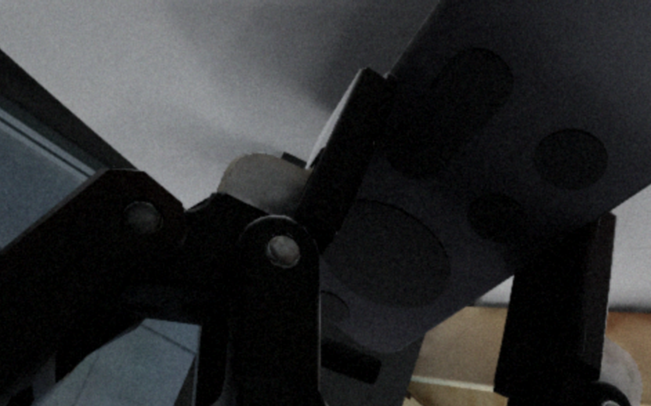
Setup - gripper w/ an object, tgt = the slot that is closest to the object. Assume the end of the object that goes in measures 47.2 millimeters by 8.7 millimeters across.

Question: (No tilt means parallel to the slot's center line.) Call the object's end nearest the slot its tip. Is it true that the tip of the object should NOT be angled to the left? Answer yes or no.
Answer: yes
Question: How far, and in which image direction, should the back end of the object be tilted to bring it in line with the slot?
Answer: 10.1° to the left
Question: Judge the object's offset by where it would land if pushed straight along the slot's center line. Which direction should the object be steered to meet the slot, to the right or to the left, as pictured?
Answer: It should be steered to the right.
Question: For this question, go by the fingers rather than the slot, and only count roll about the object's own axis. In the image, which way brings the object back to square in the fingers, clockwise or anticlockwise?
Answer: anticlockwise
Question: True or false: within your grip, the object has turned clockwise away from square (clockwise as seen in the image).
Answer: True
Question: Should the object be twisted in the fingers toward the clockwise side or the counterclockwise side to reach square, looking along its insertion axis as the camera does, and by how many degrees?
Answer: the counterclockwise side, 11.2 degrees
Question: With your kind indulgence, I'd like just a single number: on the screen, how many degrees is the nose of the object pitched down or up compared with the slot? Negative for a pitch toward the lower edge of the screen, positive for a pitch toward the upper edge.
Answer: -9.8°
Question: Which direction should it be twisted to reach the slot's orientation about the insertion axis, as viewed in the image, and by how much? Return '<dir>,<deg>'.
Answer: counterclockwise,11.4
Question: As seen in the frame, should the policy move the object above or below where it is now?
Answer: Below
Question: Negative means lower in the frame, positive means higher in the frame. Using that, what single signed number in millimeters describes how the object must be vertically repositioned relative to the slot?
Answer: -5.0 mm
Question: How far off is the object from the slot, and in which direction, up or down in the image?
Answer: 5.0 mm up
